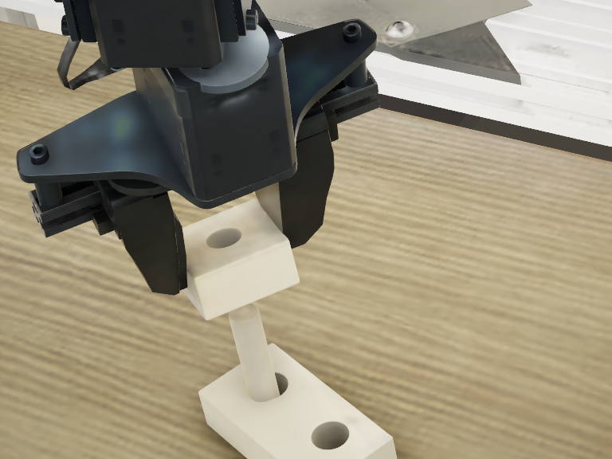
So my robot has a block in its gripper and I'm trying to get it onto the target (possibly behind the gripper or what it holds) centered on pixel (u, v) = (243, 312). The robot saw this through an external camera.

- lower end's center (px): (236, 280)
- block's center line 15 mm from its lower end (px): (224, 237)
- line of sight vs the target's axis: 47.4 degrees
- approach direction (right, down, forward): [0.17, 0.74, 0.66]
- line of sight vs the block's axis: 58.7 degrees
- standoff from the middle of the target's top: 16.2 mm
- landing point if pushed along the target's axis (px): (246, 320)

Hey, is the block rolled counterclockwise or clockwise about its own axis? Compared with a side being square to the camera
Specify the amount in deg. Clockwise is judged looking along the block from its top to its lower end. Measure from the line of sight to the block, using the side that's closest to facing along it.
counterclockwise, 12.3 degrees

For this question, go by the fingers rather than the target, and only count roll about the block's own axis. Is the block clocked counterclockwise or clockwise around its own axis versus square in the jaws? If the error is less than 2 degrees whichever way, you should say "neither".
neither

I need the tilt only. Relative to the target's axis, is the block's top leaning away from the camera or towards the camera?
away

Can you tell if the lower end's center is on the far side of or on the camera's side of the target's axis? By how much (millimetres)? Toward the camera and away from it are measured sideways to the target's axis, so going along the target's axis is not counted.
camera's side, 3.9 mm

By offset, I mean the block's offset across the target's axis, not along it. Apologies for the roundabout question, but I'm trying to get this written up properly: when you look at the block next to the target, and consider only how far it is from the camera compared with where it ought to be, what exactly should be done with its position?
Move it farther from the camera
